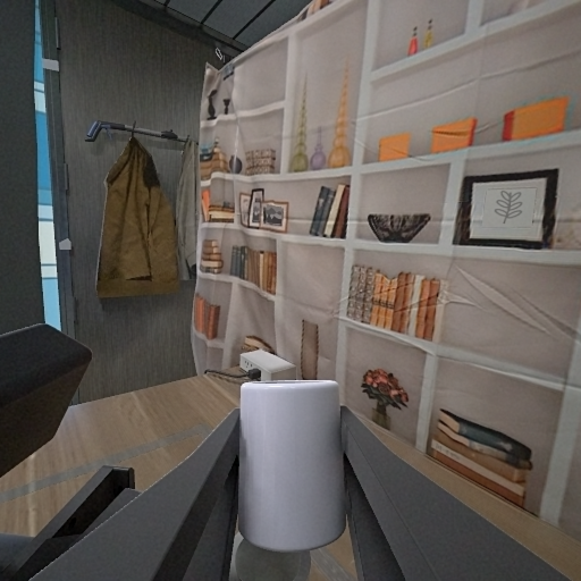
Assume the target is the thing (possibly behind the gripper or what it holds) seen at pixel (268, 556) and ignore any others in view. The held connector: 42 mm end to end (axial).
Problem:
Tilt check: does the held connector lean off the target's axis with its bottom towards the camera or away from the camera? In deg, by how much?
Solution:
Towards, 23 deg
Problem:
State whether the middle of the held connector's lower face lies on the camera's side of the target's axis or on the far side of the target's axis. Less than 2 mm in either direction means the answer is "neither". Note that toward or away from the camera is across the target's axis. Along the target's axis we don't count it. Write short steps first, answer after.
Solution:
Bottom at [292, 523], target at [268, 556]
Gap along the axis ≈ 8.5 mm
Pushed straight on, it lands at [291, 547]
Its miss has a component of 9.4 px away from the camera
Scale that way ≈ 3.16 px/mm
Offset = 9.4 / 3.16 = 3.0 mm
So: Far side
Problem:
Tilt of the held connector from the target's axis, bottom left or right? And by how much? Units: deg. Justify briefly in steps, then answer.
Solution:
Bottom at [292, 523]
30 mm back along its center line: [290, 420]
If it were straight, that would be at [296, 434]
The difference has a component of 5.7 px left
At about 3.18 px/mm, that's 5.7 / 3.18 = 1.8 mm
Its upper end leans asin(1.8 / 30) = 3° that way, so its bottom points right
So: Right, 3 deg
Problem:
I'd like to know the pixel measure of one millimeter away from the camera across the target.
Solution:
3.3
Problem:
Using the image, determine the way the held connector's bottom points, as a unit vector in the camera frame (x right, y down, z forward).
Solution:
[0.02, 0.97, -0.25]
